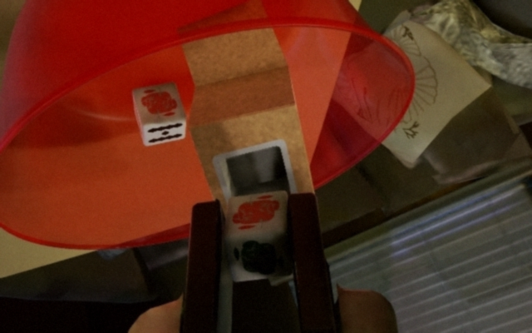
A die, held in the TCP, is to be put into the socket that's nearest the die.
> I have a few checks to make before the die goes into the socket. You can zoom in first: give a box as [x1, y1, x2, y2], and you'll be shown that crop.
[160, 110, 330, 280]
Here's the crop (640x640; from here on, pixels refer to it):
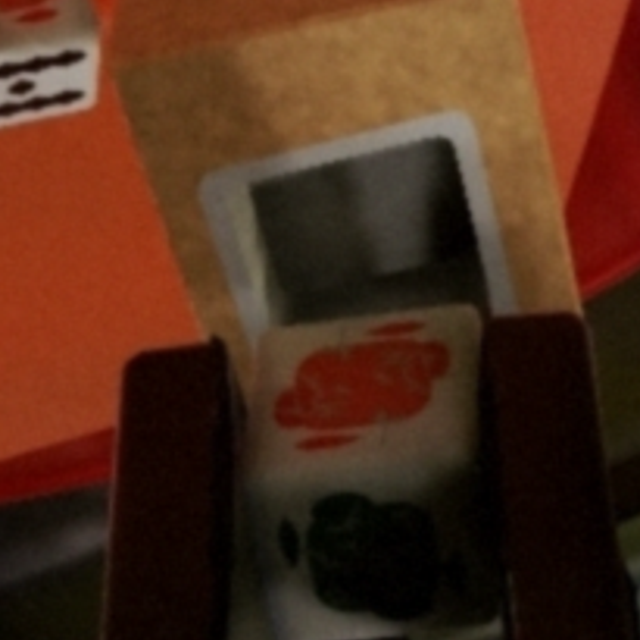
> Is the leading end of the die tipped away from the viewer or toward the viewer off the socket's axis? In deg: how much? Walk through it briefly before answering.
Leading end at (377, 397)
10 mm back along its center line: (378, 493)
If it were straight, that would be at (382, 491)
The difference has a component of 1.9 px away from the viewer
At about 11.25 px/mm, that's 1.9 / 11.25 = 0.2 mm
Its rear end leans asin(0.2 / 10) = 1° that way, so its leading end points toward the viewer
Answer: 1° toward
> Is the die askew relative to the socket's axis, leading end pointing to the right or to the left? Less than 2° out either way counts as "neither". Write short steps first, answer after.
Leading end at (377, 397)
10 mm back along its center line: (378, 493)
If it were straight, that would be at (382, 491)
The difference has a component of 3.6 px to the left
At about 14.83 px/mm, that's 3.6 / 14.83 = 0.2 mm
Its rear end leans asin(0.2 / 10) = 1° that way, so its leading end points to the right
Answer: neither
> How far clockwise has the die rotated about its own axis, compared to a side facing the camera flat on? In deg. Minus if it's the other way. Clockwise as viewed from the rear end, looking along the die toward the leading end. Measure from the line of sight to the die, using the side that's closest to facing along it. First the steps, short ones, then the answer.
Across its leading end, its midline runs from (269, 407) to (487, 387)
Square to the camera, that would run from (267, 398) to (487, 396)
So it's rolled about 6° anticlockwise
Answer: -6
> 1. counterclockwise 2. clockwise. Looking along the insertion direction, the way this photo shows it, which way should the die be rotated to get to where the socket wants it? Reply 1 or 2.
1
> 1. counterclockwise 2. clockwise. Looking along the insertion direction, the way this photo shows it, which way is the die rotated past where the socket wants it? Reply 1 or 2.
2
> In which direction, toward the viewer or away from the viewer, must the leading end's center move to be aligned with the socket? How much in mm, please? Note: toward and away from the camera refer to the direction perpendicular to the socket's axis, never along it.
5.6 mm toward
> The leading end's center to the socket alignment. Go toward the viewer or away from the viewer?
toward
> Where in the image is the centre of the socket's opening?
(362, 257)
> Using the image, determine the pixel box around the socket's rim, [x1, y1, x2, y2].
[219, 133, 498, 371]
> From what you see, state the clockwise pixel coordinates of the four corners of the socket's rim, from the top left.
(219, 182), (451, 133), (498, 327), (281, 371)
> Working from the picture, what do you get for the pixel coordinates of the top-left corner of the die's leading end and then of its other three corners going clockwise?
(252, 316), (478, 295), (496, 474), (284, 492)
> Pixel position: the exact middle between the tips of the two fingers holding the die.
(369, 422)
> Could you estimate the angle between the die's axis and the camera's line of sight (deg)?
40
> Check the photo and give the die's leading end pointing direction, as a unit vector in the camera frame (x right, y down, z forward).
[-0.01, -0.56, 0.83]
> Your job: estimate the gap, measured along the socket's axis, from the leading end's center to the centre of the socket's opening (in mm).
9.6
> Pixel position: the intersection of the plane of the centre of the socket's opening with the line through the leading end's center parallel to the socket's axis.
(374, 317)
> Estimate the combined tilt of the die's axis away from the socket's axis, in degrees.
2
